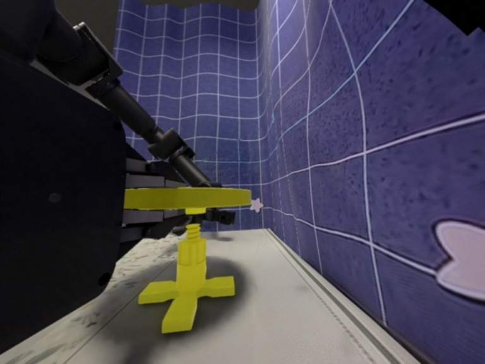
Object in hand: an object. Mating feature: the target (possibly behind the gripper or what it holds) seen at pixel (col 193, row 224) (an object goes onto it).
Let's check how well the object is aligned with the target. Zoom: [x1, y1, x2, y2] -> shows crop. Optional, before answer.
[150, 160, 250, 260]
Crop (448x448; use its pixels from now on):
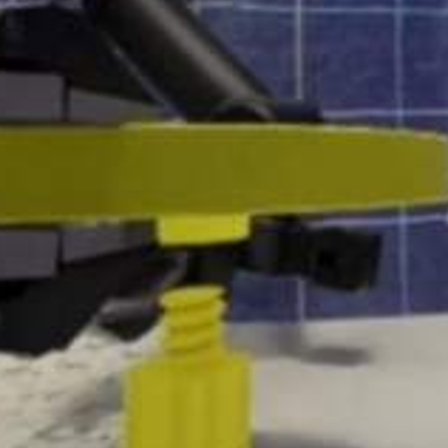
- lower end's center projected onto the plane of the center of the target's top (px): (188, 288)
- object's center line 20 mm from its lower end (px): (191, 183)
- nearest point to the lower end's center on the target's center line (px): (195, 240)
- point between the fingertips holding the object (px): (104, 175)
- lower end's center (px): (189, 238)
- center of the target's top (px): (194, 292)
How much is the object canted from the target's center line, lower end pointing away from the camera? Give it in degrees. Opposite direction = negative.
0
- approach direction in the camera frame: [0.01, 0.99, -0.13]
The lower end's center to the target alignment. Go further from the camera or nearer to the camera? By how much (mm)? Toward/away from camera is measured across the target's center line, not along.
Unclear from this view: probably between 26 mm nearer and 0 mm. A closer look or another angle would help.
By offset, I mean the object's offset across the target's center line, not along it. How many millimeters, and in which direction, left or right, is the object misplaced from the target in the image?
2 mm, left
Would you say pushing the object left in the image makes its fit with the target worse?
Yes
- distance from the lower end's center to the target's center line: 9 mm
